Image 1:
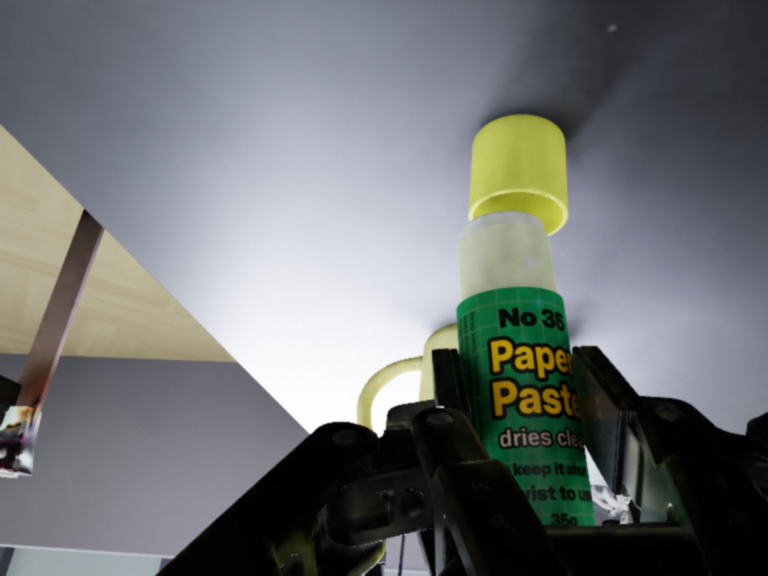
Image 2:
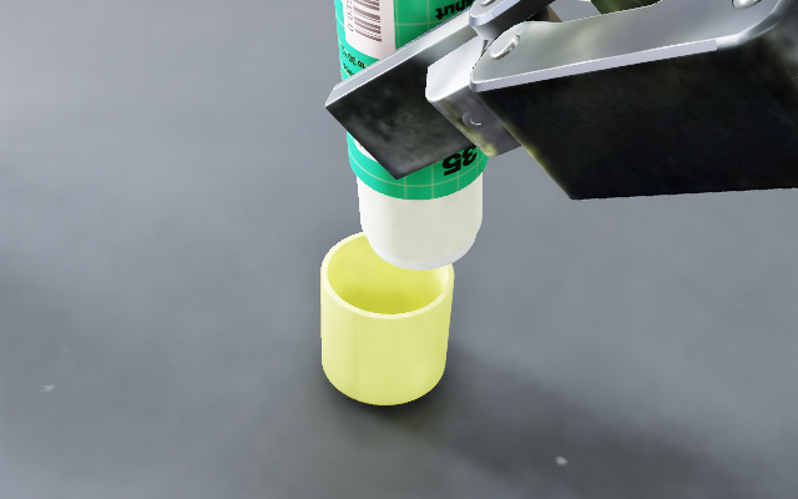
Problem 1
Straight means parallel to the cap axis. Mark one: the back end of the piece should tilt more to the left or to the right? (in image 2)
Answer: right
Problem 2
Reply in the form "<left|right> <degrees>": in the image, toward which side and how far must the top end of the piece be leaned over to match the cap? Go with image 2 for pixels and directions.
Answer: right 4
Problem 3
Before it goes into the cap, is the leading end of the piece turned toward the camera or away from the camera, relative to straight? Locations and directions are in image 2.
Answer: away
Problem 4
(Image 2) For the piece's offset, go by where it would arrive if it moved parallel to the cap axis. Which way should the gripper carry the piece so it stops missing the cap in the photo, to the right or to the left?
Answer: It should carry it to the left.
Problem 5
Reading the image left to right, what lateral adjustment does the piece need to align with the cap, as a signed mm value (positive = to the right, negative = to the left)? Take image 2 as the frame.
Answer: -7 mm
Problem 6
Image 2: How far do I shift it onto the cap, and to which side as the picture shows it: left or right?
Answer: 7 mm to the left
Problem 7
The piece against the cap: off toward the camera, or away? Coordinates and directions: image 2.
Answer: away
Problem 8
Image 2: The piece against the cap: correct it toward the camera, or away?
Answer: toward the camera
